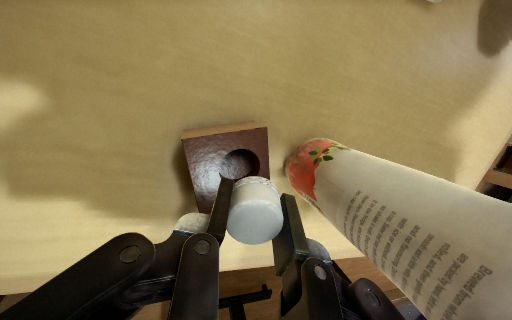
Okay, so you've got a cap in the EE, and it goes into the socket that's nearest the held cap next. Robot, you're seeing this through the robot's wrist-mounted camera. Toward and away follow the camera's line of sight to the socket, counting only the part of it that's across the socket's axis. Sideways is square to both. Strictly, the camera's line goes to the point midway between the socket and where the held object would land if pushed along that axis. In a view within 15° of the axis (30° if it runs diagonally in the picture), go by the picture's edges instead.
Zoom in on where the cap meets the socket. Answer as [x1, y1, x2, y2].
[170, 140, 280, 250]
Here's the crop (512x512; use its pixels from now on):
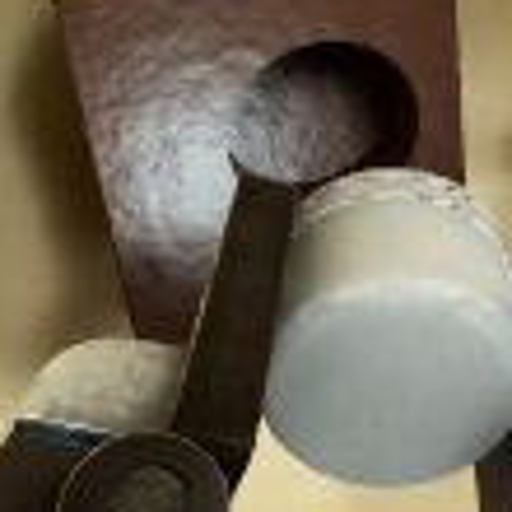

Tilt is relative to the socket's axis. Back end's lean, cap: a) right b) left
b

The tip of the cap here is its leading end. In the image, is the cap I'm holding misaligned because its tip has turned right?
Yes

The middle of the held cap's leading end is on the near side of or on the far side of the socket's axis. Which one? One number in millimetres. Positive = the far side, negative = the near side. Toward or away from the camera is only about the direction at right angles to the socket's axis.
+5

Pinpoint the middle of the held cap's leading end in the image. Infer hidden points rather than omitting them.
[388, 270]

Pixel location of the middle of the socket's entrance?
[326, 133]

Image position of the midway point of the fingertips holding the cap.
[390, 270]

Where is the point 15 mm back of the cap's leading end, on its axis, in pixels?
[392, 345]

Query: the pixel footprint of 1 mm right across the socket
6.1

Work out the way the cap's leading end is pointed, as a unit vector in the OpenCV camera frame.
[-0.05, -0.39, 0.92]

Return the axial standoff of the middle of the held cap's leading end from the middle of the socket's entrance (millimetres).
33 mm

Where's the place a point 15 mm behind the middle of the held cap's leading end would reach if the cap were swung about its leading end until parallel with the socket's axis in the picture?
[427, 338]

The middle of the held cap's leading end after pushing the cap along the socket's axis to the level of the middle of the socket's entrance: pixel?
[328, 165]
